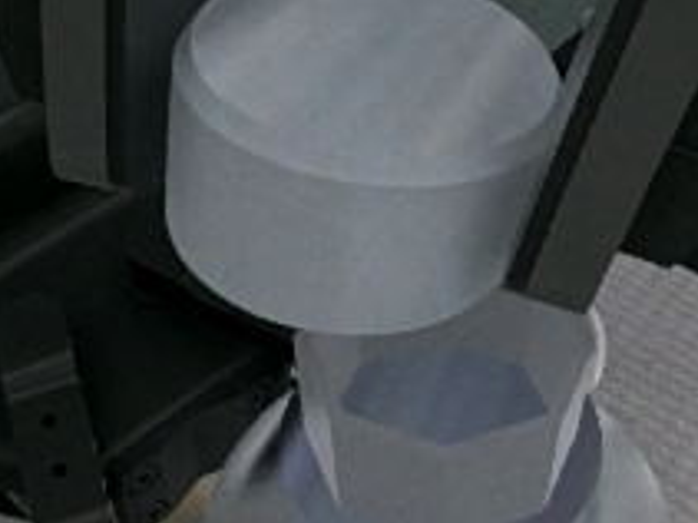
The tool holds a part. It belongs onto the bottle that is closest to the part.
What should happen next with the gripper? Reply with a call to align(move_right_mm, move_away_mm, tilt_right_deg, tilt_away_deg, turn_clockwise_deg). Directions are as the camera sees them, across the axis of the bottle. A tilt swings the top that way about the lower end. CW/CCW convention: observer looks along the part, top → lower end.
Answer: align(8.8, -10.9, -10, 1, 0)
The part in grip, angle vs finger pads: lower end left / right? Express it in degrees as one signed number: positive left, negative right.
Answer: 0
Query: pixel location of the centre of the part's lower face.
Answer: [343, 205]
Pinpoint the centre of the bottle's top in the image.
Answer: [445, 336]
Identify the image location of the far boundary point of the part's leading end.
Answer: [351, 105]
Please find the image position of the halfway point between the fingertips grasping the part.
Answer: [358, 113]
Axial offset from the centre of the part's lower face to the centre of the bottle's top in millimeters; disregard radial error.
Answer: 6 mm
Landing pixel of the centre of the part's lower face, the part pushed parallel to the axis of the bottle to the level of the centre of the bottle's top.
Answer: [345, 253]
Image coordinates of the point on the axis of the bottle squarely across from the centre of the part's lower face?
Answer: [447, 288]
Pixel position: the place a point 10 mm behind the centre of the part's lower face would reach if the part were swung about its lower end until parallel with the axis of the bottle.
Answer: [341, 111]
